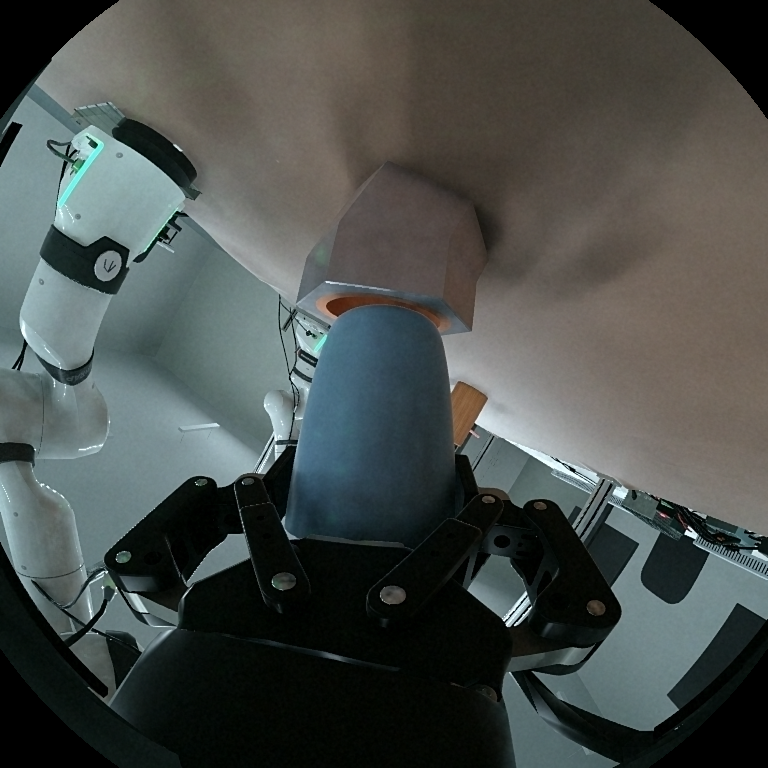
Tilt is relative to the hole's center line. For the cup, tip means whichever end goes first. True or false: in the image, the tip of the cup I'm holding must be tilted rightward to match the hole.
True
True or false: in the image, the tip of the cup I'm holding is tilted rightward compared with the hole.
False
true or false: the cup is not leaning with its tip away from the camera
false
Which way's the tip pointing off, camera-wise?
Away from the camera.
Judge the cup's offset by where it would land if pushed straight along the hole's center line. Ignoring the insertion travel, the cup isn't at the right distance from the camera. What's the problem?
It's too close to the camera.
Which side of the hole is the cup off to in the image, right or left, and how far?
Right, 2.6 mm
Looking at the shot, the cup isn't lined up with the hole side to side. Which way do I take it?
Left
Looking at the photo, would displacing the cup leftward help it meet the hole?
Yes
